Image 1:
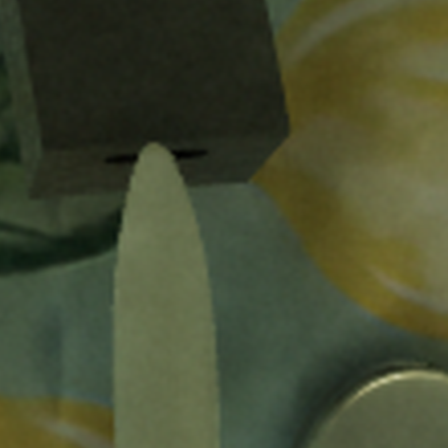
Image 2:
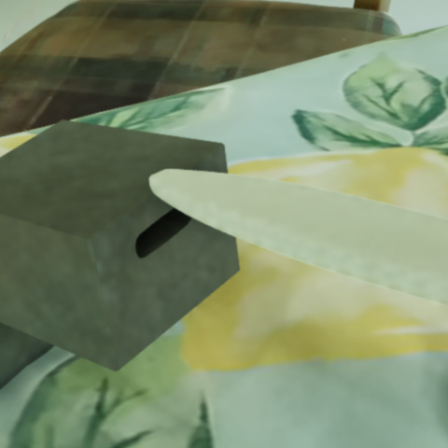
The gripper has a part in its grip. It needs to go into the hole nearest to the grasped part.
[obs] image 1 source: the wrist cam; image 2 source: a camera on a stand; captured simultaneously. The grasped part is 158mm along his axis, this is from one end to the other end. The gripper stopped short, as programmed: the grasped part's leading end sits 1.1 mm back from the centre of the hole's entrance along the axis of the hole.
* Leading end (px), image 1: (153, 143)
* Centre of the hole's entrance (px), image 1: (155, 156)
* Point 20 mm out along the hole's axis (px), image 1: (179, 308)
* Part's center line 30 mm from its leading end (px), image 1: (166, 389)
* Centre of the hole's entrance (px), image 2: (164, 229)
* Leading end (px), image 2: (152, 178)
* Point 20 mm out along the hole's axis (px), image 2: (288, 260)
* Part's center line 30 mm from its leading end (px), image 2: (346, 234)
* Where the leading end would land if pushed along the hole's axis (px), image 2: (146, 177)
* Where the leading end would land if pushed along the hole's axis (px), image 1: (152, 135)
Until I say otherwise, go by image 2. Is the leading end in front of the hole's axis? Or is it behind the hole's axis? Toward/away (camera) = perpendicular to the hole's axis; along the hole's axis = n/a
In front
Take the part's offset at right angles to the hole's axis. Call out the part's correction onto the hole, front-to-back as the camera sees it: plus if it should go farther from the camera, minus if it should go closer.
+7 mm
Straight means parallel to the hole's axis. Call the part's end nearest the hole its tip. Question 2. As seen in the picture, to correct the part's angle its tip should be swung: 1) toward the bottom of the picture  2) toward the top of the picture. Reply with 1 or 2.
1
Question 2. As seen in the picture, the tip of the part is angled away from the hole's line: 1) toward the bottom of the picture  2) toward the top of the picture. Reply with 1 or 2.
2
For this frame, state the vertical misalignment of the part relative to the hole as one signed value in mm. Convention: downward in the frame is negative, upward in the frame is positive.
+7 mm
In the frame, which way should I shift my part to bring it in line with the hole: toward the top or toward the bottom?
bottom
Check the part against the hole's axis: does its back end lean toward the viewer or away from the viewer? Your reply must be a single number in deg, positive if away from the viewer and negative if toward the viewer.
-4
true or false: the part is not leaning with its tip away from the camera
false
